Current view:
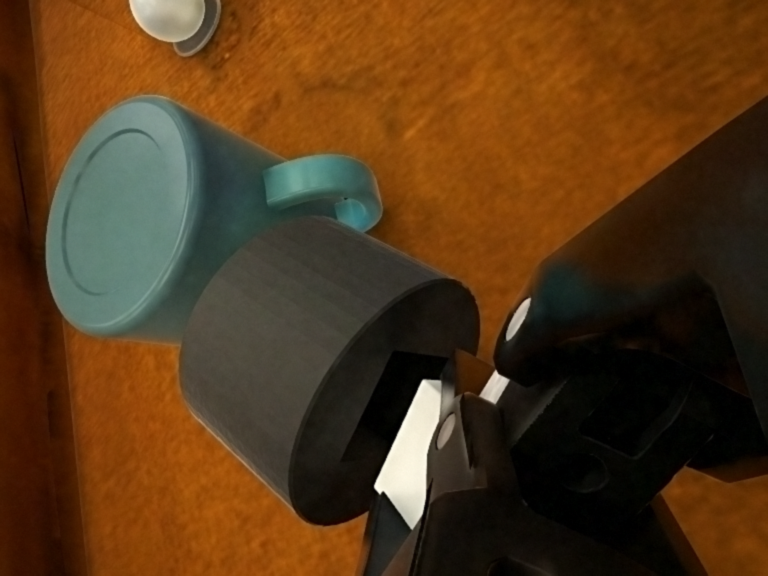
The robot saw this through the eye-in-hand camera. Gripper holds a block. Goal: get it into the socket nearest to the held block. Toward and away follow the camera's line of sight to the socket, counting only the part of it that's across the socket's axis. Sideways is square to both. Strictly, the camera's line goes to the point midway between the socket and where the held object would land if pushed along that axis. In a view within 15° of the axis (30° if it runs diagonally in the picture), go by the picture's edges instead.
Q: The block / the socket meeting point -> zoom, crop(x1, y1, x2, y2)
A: crop(250, 290, 520, 560)
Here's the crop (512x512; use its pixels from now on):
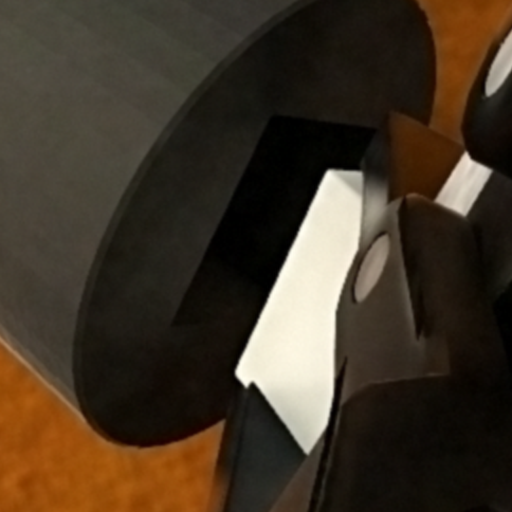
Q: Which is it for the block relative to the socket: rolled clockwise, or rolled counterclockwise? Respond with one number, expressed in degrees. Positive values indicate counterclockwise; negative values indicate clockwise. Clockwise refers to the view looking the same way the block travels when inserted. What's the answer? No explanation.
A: 7
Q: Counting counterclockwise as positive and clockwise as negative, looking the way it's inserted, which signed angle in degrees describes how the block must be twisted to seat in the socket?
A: -7°
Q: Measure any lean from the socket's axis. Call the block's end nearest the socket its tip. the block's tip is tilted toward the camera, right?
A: no
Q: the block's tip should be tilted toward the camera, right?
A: yes
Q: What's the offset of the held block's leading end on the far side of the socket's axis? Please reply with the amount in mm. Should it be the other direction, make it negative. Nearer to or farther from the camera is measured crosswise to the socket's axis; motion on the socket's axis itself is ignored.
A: -0.2
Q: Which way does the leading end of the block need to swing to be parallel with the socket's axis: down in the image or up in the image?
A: Down
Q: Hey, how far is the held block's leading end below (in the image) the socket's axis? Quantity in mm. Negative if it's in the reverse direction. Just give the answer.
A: -0.4
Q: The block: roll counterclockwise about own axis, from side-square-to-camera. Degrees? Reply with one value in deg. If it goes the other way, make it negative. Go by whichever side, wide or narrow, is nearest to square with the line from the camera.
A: 28
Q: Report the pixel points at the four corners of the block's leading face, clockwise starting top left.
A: (325, 166), (479, 178), (390, 359), (231, 373)
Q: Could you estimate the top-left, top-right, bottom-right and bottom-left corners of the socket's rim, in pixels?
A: (271, 114), (380, 128), (291, 310), (168, 328)
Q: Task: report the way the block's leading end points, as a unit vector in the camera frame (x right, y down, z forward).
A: [-0.55, -0.41, 0.72]
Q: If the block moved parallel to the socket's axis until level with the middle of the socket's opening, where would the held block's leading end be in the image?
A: (283, 217)
